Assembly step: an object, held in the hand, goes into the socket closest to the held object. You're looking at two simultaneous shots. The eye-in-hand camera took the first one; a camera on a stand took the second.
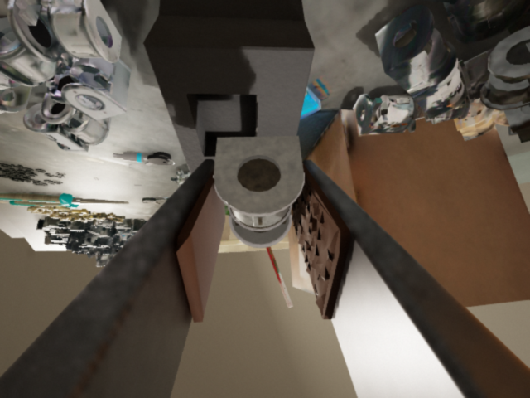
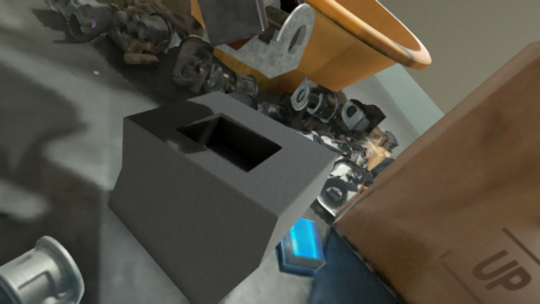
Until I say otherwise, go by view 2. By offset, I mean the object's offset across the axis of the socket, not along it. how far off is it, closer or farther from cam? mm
farther, 19 mm
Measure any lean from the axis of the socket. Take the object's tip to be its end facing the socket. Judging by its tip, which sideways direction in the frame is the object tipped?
Left
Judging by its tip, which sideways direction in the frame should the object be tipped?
Right
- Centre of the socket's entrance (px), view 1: [226, 129]
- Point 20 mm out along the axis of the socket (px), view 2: [240, 100]
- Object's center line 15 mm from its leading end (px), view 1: [259, 199]
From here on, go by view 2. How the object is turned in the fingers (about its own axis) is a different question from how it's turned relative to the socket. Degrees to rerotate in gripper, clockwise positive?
+2°
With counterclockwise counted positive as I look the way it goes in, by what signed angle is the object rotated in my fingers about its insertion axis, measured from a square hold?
2°
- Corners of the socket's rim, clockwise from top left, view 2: [174, 129], [220, 112], [283, 147], [246, 173]
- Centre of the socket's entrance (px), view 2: [231, 138]
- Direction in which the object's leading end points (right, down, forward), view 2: [-0.33, 0.77, 0.55]
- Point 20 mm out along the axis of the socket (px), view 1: [224, 156]
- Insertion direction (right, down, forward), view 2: [-0.27, 0.81, 0.51]
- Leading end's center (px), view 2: [251, 54]
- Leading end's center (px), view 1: [259, 168]
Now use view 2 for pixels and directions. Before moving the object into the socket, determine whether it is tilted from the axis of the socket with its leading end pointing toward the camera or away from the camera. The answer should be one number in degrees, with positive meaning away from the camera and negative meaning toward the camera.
3
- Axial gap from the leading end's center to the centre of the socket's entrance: 36 mm
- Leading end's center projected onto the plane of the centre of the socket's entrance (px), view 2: [235, 121]
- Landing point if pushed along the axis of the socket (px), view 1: [256, 114]
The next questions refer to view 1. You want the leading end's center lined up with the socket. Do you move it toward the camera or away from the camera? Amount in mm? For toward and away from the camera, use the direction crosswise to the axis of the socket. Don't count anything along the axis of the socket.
Away, 10 mm
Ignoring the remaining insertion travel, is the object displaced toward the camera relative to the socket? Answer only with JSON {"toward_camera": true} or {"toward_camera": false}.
{"toward_camera": true}
